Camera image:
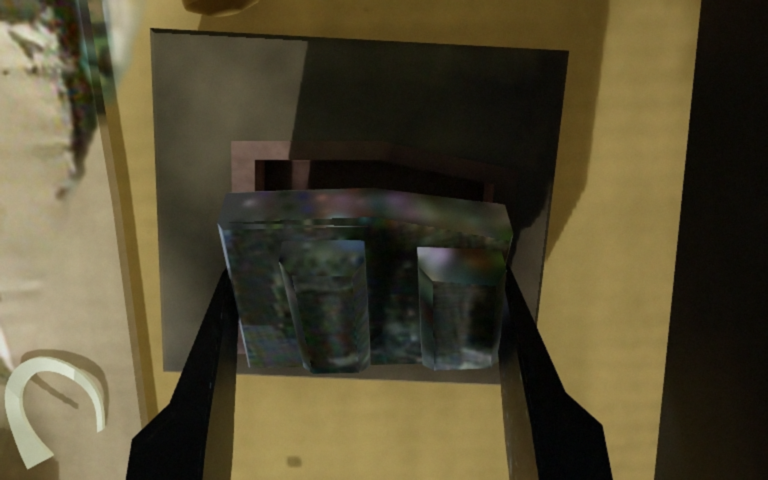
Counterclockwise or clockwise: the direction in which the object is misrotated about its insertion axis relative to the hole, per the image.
counterclockwise
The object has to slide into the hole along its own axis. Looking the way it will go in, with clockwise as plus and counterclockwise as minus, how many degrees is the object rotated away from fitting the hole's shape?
-2°
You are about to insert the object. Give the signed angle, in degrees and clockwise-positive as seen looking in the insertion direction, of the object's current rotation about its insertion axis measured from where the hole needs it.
-2°
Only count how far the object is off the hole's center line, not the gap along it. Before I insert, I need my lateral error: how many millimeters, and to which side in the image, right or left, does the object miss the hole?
0.7 mm, left
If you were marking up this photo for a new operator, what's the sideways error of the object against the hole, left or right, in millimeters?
Left, 0.7 mm
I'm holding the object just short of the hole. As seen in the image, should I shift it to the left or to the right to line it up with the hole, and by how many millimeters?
To the right, 0.7 mm
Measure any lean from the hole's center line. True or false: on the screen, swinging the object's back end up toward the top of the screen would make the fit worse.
False
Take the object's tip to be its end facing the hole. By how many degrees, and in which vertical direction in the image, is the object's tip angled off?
28° up
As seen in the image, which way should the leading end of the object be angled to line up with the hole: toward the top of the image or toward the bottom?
bottom
